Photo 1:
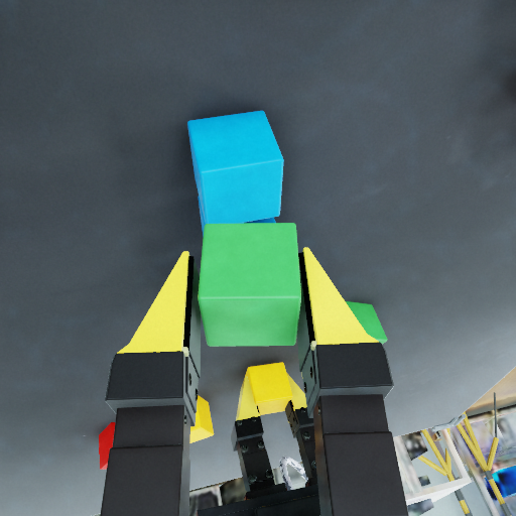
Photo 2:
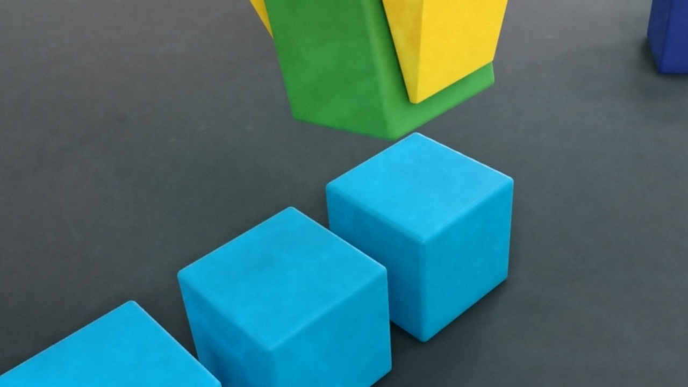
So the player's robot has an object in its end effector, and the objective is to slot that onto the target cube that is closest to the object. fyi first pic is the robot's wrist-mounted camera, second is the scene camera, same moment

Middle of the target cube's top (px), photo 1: [243, 197]
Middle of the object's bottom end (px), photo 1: [250, 250]
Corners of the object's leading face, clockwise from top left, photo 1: [204, 221], [296, 221], [291, 275], [211, 275]
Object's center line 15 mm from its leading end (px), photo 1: [250, 285]
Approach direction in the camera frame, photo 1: [-0.23, -0.78, 0.58]
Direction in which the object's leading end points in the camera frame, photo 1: [-0.01, -0.79, 0.61]
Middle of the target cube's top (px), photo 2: [418, 180]
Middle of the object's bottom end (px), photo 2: [392, 103]
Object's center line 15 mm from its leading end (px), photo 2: [379, 32]
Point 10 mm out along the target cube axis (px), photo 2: [417, 142]
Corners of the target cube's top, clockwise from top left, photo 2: [322, 183], [415, 129], [516, 177], [422, 243]
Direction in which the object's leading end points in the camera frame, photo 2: [0.21, 0.88, 0.42]
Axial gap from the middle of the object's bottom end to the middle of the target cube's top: 21 mm
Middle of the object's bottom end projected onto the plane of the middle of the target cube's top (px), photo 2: [396, 187]
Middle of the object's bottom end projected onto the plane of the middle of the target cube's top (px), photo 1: [238, 207]

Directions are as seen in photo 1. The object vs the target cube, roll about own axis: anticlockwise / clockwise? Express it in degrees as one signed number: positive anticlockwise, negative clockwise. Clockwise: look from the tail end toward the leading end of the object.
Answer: 1

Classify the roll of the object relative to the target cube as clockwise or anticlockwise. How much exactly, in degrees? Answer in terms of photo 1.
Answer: 1° anticlockwise

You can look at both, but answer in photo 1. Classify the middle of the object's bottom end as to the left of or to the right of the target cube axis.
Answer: Left

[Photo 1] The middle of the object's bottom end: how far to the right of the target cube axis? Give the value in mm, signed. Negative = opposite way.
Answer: -3

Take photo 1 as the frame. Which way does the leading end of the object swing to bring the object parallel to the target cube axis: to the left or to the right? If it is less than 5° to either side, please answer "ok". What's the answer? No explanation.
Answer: Left

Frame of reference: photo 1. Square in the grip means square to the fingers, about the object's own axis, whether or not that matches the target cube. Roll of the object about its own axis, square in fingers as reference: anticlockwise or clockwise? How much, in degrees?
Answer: 0°

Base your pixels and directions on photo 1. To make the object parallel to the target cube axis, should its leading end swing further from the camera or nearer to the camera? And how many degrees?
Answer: 4° nearer

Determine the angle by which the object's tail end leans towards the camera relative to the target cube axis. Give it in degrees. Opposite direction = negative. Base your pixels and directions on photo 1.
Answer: 4

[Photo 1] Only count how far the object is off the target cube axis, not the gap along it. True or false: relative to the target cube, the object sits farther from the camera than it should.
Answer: True

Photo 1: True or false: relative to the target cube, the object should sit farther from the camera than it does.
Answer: False

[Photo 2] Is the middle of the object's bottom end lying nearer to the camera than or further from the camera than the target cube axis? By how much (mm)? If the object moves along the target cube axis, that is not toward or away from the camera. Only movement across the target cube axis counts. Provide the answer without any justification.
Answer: 2 mm nearer

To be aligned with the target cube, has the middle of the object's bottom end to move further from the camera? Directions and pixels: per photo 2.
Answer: Yes
